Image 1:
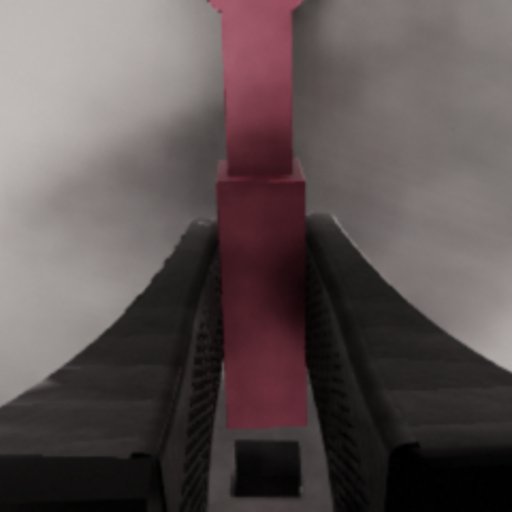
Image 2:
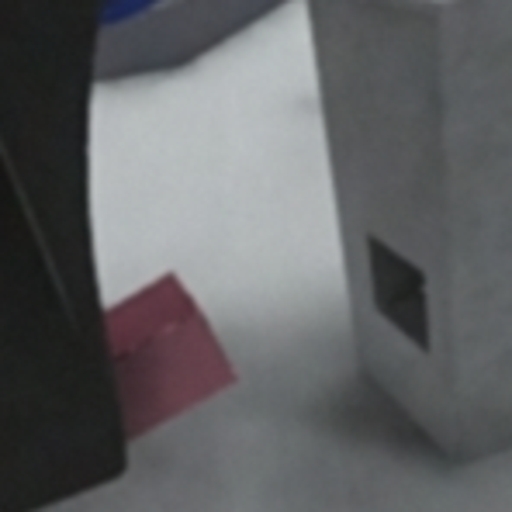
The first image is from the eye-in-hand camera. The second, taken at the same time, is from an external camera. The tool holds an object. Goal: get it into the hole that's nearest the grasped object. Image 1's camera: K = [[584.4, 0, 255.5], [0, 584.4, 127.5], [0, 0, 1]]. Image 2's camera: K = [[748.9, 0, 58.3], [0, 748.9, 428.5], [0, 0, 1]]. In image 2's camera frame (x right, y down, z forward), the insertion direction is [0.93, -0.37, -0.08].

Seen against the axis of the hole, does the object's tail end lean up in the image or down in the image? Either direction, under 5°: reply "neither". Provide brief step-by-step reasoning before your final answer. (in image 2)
Leading end at x=205, y=324
10 mm back along its center line: x=148, y=357
If it were straight, that would be at x=143, y=348
The difference has a component of 9.4 px down in the image
At about 6.46 px/mm, that's 9.4 / 6.46 = 1.5 mm
Its tail end leans asin(1.5 / 10) = 9° that way, so its leading end points up in the image
So: down

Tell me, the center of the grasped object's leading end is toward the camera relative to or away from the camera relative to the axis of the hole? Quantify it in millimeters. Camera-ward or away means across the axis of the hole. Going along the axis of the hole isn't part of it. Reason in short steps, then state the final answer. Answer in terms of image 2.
Image 2: leading end at x=205, y=324, hole at x=397, y=292
Image 1: leading end at x=265, y=404, hole at x=266, y=467
Let g be the gap along the axis, d the offset away from image 2's camera, and s the offset downward in image 2
s ≈ -6.6 mm
In image 2 it looks 26.2 mm out along the axis: 0.93 g + 0.37 d + 0.01 s = 26.2
In image 1 it looks 0.3 mm across the axis (right is positive): 0.85 d - 0.52 s = 0.3
Solving: g = 29.7 mm, d = -3.7 mm
So: toward, 3.7 mm

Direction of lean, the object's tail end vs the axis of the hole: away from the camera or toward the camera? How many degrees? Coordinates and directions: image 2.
away, 5°

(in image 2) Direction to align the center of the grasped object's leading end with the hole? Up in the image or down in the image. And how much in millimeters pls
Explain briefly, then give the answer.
Leading end at x=205, y=324, hole at x=397, y=292
Gap along the axis ≈ 29.7 mm
Pushed straight in, it lands at x=391, y=248
Its miss has a component of 43.0 px up in the image
Scale that way ≈ 6.55 px/mm
Offset = 43.0 / 6.55 = 6.6 mm
So: down, 6.6 mm

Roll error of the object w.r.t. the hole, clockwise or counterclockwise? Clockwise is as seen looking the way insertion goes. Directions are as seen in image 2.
counterclockwise

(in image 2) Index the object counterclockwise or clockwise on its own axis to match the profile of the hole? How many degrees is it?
clockwise, 3°
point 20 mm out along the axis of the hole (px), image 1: x=264, y=407
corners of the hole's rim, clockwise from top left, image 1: x=234, y=440, x=299, y=440, x=302, y=497, x=229, y=496
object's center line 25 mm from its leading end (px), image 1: x=263, y=297
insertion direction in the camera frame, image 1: [0.03, 0.92, 0.40]
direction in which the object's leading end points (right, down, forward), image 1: [0.03, 0.97, 0.24]
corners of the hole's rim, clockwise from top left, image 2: x=366, y=231, x=424, y=273, x=430, y=356, x=375, y=308
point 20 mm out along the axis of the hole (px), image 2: x=275, y=341
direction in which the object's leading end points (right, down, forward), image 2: [0.85, -0.49, -0.17]
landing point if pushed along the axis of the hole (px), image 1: x=268, y=497

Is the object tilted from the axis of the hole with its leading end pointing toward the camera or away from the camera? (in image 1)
toward

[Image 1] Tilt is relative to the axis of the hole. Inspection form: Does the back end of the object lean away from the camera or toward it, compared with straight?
The back end leans 10° away from the camera.
